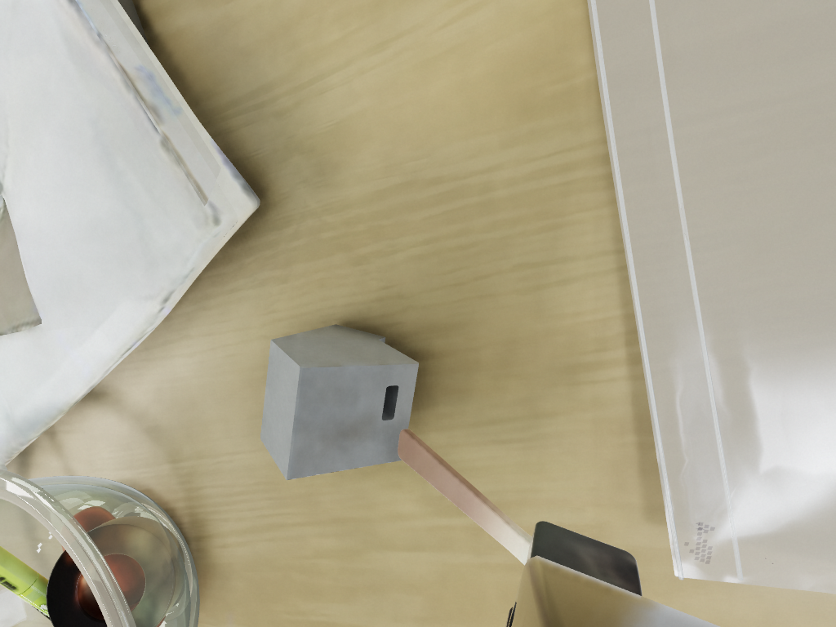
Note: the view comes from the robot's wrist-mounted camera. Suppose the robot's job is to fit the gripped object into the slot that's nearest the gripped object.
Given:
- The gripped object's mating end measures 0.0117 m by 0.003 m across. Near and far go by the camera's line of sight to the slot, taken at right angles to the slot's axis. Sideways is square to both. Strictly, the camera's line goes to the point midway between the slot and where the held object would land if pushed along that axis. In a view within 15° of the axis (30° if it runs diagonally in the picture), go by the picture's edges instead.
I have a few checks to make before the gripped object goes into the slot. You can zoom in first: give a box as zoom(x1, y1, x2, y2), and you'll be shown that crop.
zoom(330, 340, 510, 520)
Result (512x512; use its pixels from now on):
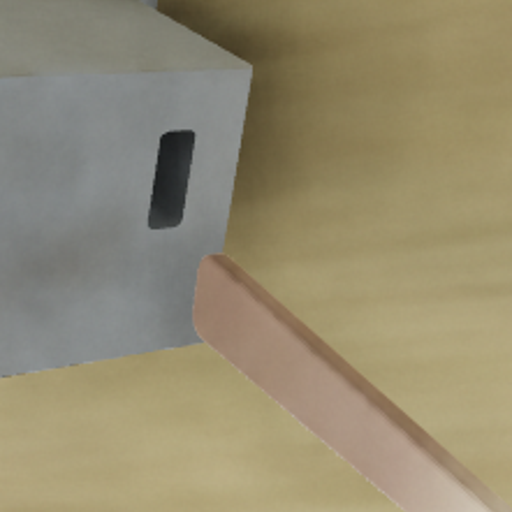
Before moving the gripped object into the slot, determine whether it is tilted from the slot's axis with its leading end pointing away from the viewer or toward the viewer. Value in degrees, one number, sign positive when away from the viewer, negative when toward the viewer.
0
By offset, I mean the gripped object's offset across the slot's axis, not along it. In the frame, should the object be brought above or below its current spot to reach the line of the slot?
Above
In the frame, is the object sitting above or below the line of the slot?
Below
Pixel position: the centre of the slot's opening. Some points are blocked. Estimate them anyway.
(171, 179)
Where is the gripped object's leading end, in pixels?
(202, 287)
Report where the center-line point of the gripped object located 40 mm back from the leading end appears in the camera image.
(397, 455)
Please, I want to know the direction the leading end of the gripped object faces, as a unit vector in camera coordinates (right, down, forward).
[-0.54, -0.23, 0.81]
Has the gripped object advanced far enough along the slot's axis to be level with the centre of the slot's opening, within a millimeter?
No
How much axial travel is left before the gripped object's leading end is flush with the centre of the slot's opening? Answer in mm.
15 mm
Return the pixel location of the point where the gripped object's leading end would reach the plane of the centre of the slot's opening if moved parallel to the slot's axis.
(147, 239)
